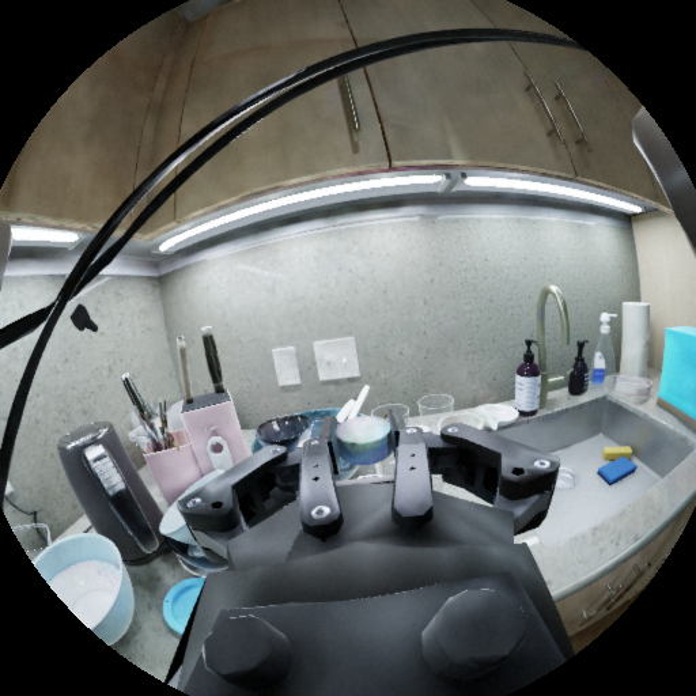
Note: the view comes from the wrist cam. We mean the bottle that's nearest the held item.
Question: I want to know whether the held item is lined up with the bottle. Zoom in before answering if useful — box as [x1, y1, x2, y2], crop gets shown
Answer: [270, 380, 410, 520]
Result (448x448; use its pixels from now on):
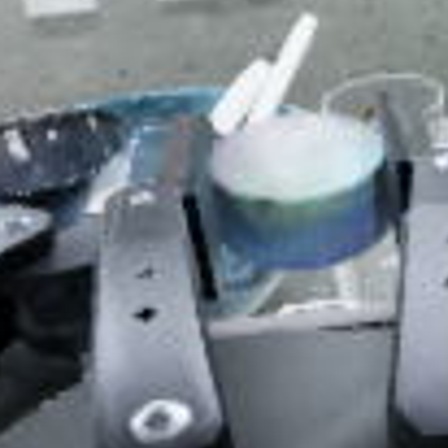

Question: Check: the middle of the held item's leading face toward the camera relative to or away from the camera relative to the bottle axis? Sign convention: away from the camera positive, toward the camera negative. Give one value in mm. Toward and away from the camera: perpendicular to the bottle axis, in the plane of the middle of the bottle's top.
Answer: 15.2

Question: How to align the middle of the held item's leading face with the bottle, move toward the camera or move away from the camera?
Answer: Toward

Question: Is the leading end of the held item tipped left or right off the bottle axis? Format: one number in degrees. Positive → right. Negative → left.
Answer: -1
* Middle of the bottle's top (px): (320, 343)
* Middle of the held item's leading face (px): (305, 218)
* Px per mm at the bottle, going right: 5.4
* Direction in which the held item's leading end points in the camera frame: [0.13, 0.97, 0.22]
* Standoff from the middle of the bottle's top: 19.2 mm
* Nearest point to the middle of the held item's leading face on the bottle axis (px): (308, 262)
